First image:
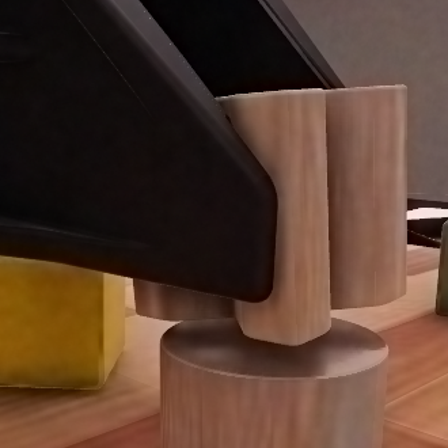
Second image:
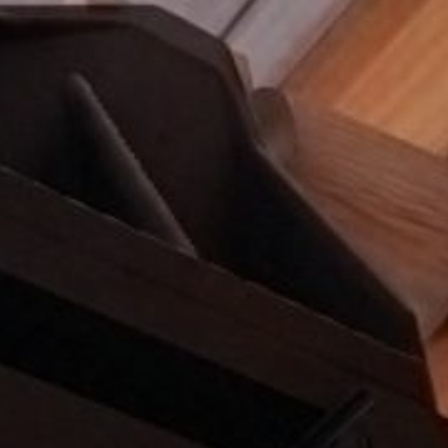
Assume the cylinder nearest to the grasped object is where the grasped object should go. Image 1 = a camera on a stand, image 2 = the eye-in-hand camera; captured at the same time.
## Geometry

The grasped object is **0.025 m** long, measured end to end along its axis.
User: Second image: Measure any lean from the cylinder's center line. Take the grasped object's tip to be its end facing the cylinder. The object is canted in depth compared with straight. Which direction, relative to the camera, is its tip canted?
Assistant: Away from the camera
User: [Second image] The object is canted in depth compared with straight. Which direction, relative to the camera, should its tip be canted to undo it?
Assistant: Toward the camera
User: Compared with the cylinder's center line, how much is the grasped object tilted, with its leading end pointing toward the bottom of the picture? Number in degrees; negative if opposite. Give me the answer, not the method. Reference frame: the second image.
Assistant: 1
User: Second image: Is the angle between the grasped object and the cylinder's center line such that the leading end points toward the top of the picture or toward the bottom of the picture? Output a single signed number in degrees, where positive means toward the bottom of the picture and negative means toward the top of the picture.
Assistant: 1
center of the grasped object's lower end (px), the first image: (271, 304)
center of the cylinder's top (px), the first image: (272, 338)
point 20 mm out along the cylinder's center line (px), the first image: (278, 176)
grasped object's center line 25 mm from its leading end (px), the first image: (261, 95)
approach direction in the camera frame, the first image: [-0.01, 0.97, 0.25]
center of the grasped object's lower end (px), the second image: (206, 178)
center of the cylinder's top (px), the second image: (234, 185)
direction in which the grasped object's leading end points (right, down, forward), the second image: [0.79, 0.32, 0.52]
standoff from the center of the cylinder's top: 4.2 mm
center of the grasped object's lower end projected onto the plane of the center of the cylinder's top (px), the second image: (233, 188)
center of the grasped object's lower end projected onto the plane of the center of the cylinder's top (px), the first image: (270, 337)
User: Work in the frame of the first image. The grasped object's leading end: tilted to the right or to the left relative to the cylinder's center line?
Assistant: right
